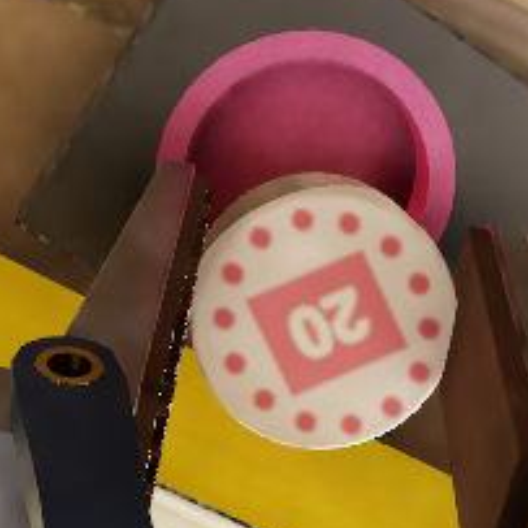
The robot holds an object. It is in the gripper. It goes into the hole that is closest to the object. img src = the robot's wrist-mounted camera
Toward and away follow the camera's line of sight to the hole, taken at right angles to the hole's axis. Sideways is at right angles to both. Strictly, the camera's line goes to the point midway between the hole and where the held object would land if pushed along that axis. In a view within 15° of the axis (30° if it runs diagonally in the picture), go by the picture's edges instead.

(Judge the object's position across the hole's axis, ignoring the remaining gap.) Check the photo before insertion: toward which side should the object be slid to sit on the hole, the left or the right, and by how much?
The right, 6 mm
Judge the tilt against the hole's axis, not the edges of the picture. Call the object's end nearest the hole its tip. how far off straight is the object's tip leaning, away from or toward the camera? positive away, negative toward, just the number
+3°
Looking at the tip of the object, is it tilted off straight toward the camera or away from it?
Away
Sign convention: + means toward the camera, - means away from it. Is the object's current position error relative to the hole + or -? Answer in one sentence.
The error is -.
